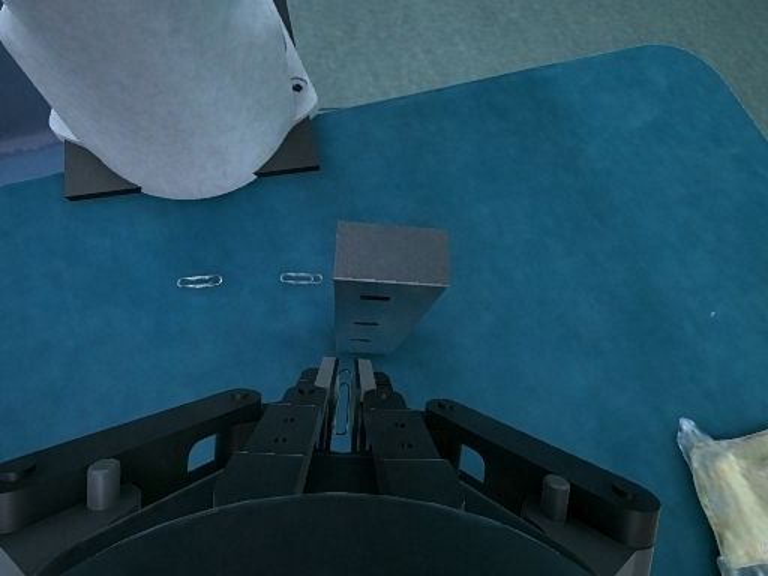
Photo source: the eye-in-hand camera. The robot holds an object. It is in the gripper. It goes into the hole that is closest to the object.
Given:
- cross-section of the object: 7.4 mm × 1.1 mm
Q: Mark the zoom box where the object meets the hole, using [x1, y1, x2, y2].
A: [290, 290, 450, 450]
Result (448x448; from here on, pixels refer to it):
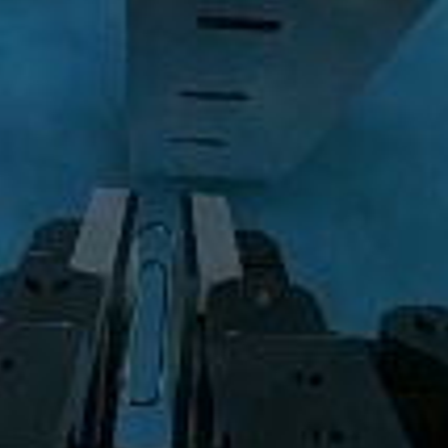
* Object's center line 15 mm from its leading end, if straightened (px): (150, 322)

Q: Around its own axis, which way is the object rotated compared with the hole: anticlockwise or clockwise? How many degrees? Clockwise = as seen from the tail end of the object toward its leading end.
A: Hard to tell from this view: somewhere between 28 degrees clockwise and 13 degrees anticlockwise. A closer look or another angle would help.
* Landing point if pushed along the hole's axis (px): (165, 93)

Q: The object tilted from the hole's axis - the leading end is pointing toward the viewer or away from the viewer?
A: Away

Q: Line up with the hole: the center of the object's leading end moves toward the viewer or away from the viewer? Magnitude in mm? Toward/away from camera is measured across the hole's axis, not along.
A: Hard to tell from this view: somewhere between 6.0 mm toward and 7.0 mm away. A closer look or another angle would help.
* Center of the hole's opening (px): (214, 95)
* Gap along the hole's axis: 20.7 mm
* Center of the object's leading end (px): (156, 222)

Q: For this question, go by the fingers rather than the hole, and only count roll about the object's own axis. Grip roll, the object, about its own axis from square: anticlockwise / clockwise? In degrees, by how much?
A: Hard to tell from this view: probably between 11 degrees clockwise and 30 degrees anticlockwise. A closer look or another angle would help.
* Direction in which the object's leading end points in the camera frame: [0.01, -0.84, 0.54]
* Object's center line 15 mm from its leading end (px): (150, 318)
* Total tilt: 15 degrees
